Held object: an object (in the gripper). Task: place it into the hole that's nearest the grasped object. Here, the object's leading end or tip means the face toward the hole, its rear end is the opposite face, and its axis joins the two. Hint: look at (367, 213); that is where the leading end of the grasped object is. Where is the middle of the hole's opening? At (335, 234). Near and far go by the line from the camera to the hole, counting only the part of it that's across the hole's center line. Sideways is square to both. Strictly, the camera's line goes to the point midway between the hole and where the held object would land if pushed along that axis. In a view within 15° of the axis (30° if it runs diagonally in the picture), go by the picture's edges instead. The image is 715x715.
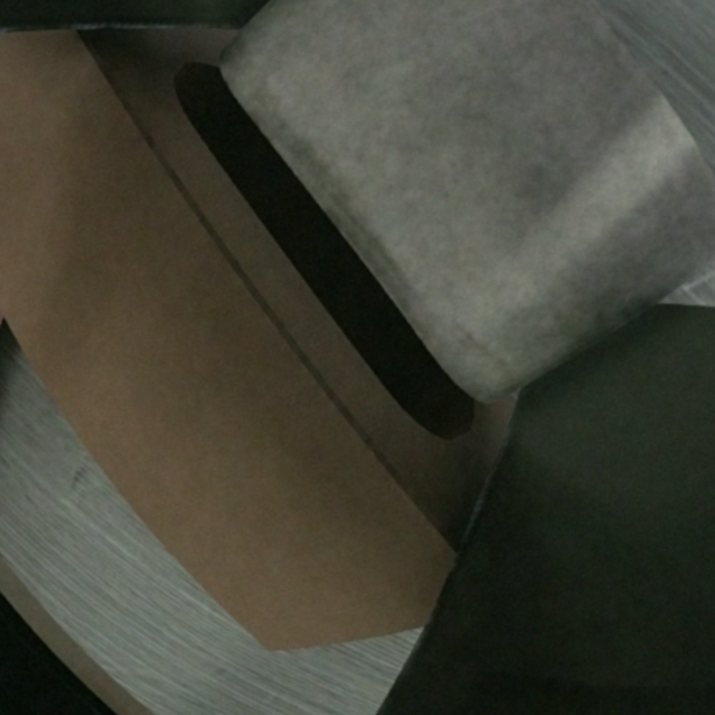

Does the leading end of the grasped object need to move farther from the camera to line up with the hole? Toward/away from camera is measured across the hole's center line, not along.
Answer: no

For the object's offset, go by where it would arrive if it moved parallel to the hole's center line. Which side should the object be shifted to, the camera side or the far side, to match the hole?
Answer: The camera side, 3 mm.
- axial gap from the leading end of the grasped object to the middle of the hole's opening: 5 mm
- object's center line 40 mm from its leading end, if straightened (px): (572, 55)
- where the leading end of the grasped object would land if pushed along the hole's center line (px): (343, 232)
